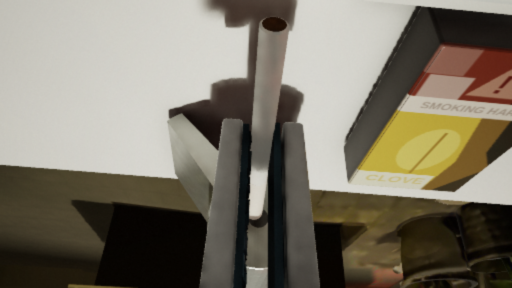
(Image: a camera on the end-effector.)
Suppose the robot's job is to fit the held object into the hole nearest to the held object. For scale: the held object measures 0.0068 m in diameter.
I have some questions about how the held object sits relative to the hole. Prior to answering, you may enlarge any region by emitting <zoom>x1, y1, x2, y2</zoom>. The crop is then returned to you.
<zoom>200, 150, 300, 250</zoom>
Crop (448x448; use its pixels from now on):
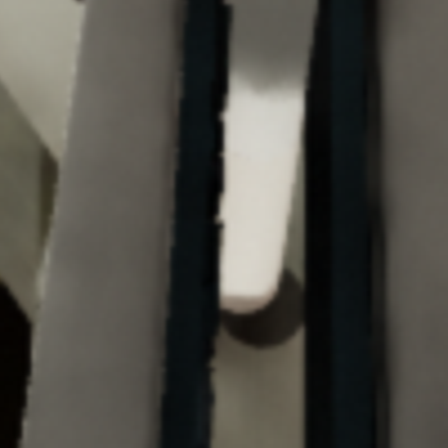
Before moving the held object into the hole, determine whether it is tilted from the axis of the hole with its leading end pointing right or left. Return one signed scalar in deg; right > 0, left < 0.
5
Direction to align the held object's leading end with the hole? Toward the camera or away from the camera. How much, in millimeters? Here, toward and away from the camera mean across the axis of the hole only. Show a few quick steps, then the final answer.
Leading end at (241,280), hole at (260,303)
Gap along the axis ≈ 3.5 mm
Pushed straight in, it lands at (237,295)
Its miss has a component of 0.5 px away from the camera
Scale that way ≈ 10.07 px/mm
Offset = 0.5 / 10.07 = 0.0 mm
=> 0.0 mm
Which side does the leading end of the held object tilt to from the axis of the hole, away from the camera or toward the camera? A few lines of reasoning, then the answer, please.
Leading end at (241,280)
30 mm back along its center line: (261,96)
If it were straight, that would be at (283,128)
The difference has a component of 24.9 px away from the camera
At about 11.42 px/mm, that's 24.9 / 11.42 = 2.2 mm
Its back end leans asin(2.2 / 30) = 4° that way, so its leading end points toward the camera
=> Toward
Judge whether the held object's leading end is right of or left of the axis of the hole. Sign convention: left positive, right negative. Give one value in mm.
2.3
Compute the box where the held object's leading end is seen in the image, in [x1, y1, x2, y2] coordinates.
[204, 247, 278, 314]
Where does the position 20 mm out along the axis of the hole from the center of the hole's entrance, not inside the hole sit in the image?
(289,212)
